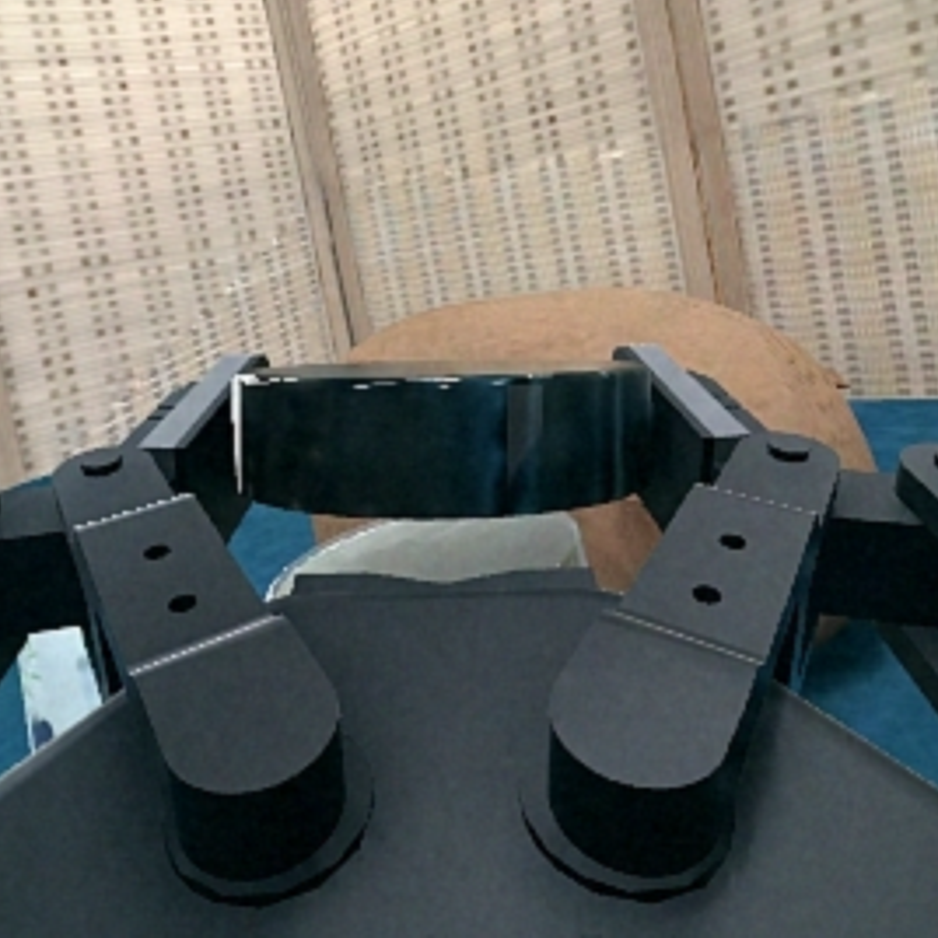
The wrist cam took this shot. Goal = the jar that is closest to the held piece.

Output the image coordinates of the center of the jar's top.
(422, 554)

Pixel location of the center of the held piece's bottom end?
(443, 475)

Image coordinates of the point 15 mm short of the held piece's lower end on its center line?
(441, 381)

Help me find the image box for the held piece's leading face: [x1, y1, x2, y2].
[234, 447, 652, 520]

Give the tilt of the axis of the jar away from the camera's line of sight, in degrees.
70 degrees

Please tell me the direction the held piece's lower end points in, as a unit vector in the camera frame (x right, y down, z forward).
[0.02, 1.00, -0.03]

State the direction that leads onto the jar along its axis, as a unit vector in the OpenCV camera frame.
[0.21, 0.98, 0.07]

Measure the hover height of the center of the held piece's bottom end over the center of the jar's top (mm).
19 mm

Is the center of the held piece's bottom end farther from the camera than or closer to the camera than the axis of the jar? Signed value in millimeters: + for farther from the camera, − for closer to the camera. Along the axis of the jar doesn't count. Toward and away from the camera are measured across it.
-19

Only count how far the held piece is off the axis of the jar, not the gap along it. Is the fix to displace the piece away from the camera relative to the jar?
Yes

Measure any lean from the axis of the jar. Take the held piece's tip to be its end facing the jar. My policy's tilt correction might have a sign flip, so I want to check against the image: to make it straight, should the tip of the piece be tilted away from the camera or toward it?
The tip should be tilted away from the camera.

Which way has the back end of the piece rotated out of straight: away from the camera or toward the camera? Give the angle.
Away from the camera, 5°

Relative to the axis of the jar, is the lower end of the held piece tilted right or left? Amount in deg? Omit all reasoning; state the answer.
Left, 11 degrees

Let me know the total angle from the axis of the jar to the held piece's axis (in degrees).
12 degrees
